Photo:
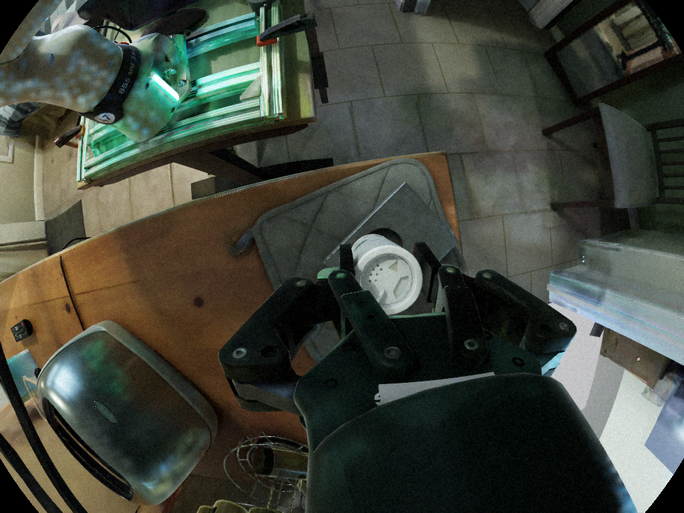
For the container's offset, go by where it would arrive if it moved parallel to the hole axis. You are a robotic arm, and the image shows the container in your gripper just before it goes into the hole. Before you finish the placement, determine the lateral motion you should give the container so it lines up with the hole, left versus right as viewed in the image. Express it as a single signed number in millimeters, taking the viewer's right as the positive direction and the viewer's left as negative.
+14 mm
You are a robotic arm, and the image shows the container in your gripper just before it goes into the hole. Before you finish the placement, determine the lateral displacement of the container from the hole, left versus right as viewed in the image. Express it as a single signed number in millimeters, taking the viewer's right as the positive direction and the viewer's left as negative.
-14 mm
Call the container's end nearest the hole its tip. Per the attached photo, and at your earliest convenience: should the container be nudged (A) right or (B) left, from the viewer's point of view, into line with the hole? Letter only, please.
A
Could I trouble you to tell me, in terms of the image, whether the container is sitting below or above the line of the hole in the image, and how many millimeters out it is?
Below, 2 mm
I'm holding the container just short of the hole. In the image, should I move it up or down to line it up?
up
